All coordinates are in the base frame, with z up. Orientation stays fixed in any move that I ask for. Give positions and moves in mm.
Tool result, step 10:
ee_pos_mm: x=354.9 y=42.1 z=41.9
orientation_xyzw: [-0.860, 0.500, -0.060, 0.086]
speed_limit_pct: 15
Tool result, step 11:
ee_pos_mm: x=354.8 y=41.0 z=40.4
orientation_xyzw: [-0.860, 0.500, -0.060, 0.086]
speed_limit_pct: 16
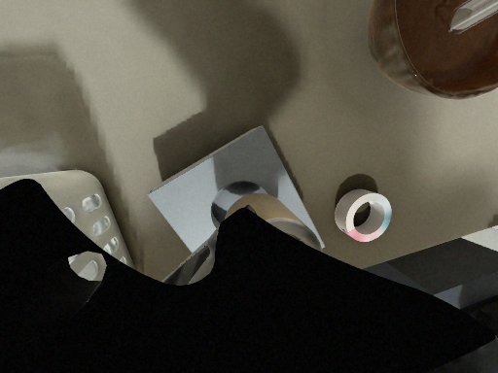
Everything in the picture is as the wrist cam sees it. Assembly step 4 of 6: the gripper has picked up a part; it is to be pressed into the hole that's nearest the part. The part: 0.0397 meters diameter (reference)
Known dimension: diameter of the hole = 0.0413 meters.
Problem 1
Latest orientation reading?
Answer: [-0.860, 0.500, -0.060, 0.086]
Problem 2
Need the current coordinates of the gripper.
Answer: x=354.8 y=41.0 z=40.4
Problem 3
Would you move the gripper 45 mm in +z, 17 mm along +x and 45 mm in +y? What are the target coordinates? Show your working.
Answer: Now at x=354.8 y=41.0 z=40.4
Move by x=17.0 y=45.0 z=45.0
x: 354.8 + 17.0 = 371.8
y: 41.0 + 45.0 = 86.0
z: 40.4 + 45.0 = 85.4
Answer: x=371.8 y=86.0 z=85.4
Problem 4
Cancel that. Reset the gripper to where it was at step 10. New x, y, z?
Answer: x=354.9 y=42.1 z=41.9
